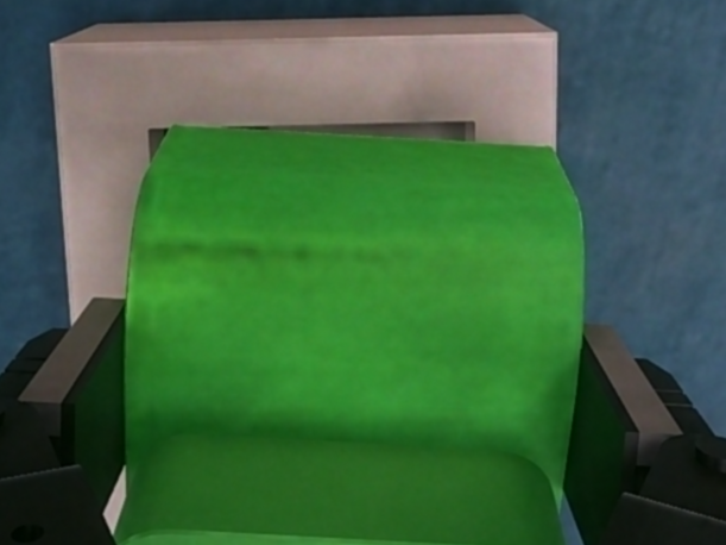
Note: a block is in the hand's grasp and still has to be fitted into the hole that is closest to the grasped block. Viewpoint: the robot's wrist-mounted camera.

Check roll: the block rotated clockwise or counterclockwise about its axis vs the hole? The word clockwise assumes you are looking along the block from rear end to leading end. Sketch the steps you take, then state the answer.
Across its leading end, its midline runs from (170, 293) to (531, 314)
Matched to the hole, that would run from (171, 306) to (532, 301)
So it's rolled about 5° clockwise
Answer: Clockwise

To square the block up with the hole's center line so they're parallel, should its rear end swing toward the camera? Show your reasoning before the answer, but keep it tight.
Leading end at (351, 303)
50 mm back along its center line: (345, 503)
If it were straight, that would be at (353, 452)
The difference has a component of 53.5 px away from the camera
At about 7.35 px/mm, that's 53.5 / 7.35 = 7.3 mm
Its rear end leans asin(7.3 / 50) = 8° that way, so its leading end points toward the camera
Answer: Yes

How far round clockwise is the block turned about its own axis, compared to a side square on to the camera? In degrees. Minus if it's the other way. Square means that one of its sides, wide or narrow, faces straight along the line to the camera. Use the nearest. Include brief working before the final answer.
Across its leading end, its midline runs from (170, 293) to (531, 314)
Square to the camera, that would run from (170, 298) to (532, 309)
So it's rolled about 2° clockwise
Answer: +2

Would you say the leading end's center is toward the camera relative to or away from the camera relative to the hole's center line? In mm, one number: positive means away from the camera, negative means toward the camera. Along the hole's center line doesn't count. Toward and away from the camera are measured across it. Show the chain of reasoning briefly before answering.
Leading end at (351, 303), hole at (316, 280)
Gap along the axis ≈ 31.3 mm
Pushed straight in, it lands at (350, 246)
Its miss has a component of 35.2 px toward the camera
Scale that way ≈ 4.7 px/mm
Offset = 35.2 / 4.7 = 7.5 mm
Answer: -7.5
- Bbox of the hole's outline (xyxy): [147, 120, 475, 432]
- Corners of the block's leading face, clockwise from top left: (170, 123), (553, 145), (512, 464), (170, 446)
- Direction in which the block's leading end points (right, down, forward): [0.01, -0.32, 0.95]
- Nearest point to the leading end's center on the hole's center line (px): (311, 343)
